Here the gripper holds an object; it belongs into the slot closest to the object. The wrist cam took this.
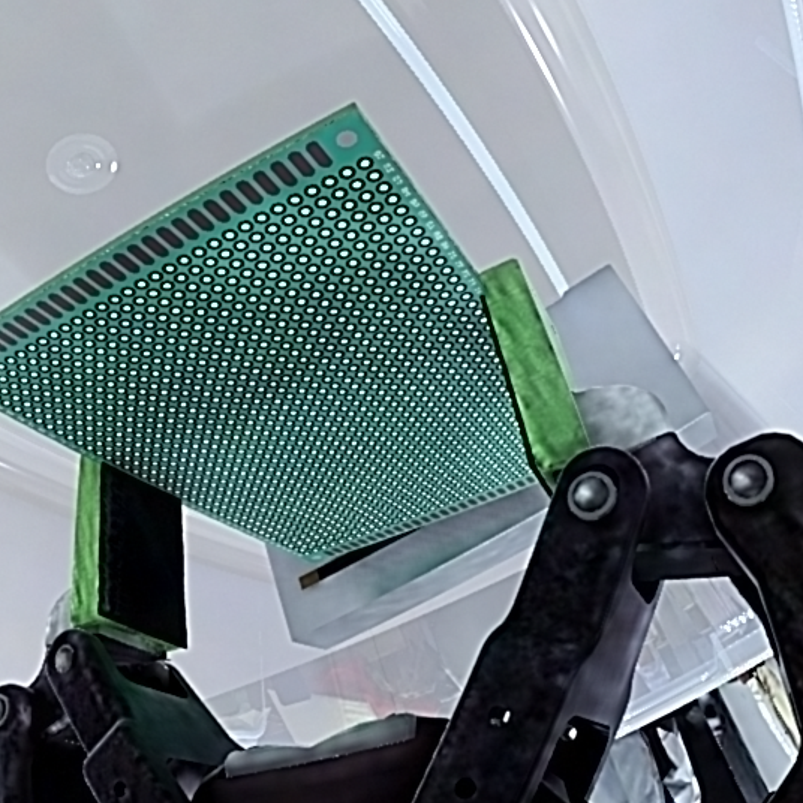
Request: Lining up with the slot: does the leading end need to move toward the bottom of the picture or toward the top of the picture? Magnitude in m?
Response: up, 0.0053 m
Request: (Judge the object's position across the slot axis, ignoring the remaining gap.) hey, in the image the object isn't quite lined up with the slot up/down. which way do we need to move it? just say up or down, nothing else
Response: up
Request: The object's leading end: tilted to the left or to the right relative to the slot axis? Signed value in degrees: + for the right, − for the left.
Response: -1
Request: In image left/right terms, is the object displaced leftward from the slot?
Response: No
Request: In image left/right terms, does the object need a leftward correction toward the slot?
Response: Yes
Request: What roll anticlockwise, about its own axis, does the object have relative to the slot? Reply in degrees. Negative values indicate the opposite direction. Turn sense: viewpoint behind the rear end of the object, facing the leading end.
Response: -9
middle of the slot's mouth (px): [443, 507]
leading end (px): [449, 513]
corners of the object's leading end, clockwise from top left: [312, 558], [598, 452], [600, 457], [313, 563]
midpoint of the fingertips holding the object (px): [298, 353]
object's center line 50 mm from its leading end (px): [350, 444]
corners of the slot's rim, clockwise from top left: [316, 569], [575, 424], [581, 435], [319, 580]
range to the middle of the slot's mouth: 20.9 cm
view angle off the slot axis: 29°
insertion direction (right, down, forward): [0.47, 0.46, 0.75]
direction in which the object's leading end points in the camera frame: [0.46, 0.47, 0.75]
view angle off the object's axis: 28°
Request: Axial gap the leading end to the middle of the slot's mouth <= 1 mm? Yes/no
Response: no
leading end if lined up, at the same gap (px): [427, 497]
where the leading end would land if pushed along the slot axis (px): [464, 523]
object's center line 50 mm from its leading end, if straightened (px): [347, 446]
